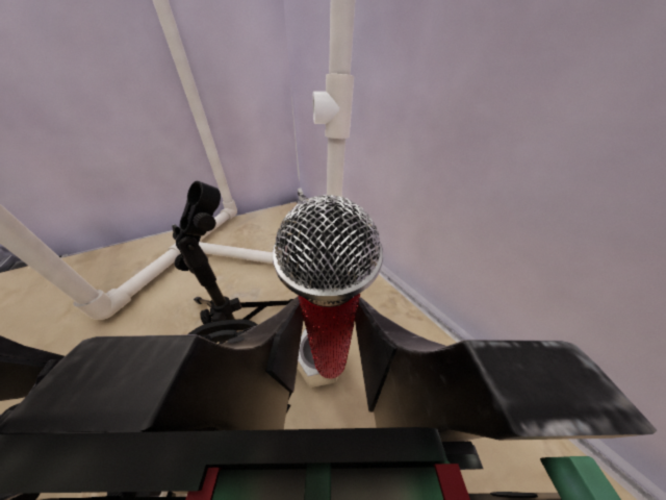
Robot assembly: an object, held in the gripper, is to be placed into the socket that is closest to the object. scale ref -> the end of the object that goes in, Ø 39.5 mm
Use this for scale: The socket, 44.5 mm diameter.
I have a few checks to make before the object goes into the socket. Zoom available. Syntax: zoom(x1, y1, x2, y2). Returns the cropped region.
zoom(200, 260, 390, 450)
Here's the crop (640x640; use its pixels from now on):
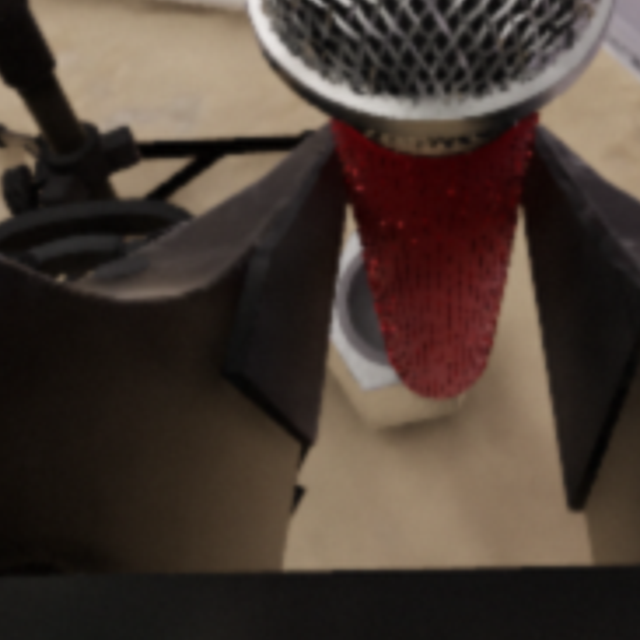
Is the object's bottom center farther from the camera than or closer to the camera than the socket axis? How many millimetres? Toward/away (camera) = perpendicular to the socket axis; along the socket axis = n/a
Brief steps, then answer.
Bottom at (439, 340), socket at (402, 295)
Gap along the axis ≈ 6.5 mm
Pushed straight in, it lands at (439, 347)
Its miss has a component of 54.3 px closer to the camera
Scale that way ≈ 2.66 px/mm
Offset = 54.3 / 2.66 = 20.4 mm
Answer: closer, 20.4 mm
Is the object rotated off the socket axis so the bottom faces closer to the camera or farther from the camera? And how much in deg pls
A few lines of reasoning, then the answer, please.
Bottom at (439, 340)
50 mm back along its center line: (438, 298)
If it were straight, that would be at (439, 273)
The difference has a component of 24.8 px closer to the camera
At about 3.1 px/mm, that's 24.8 / 3.1 = 8.0 mm
Its tail end leans asin(8.0 / 50) = 9° that way, so its bottom points farther from the camera
Answer: farther, 9°
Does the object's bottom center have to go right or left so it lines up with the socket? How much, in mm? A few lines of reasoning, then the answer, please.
Bottom at (439, 340), socket at (402, 295)
Gap along the axis ≈ 6.5 mm
Pushed straight in, it lands at (439, 347)
Its miss has a component of 35.4 px right
Scale that way ≈ 2.55 px/mm
Offset = 35.4 / 2.55 = 13.9 mm
Answer: left, 13.9 mm
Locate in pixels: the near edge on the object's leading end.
(442, 399)
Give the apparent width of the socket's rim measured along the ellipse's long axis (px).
114 px
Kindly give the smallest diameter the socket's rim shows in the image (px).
108 px
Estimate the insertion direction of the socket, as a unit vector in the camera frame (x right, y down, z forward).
[-0.01, 0.79, 0.62]
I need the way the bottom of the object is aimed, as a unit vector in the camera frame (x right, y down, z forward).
[0.00, 0.68, 0.73]
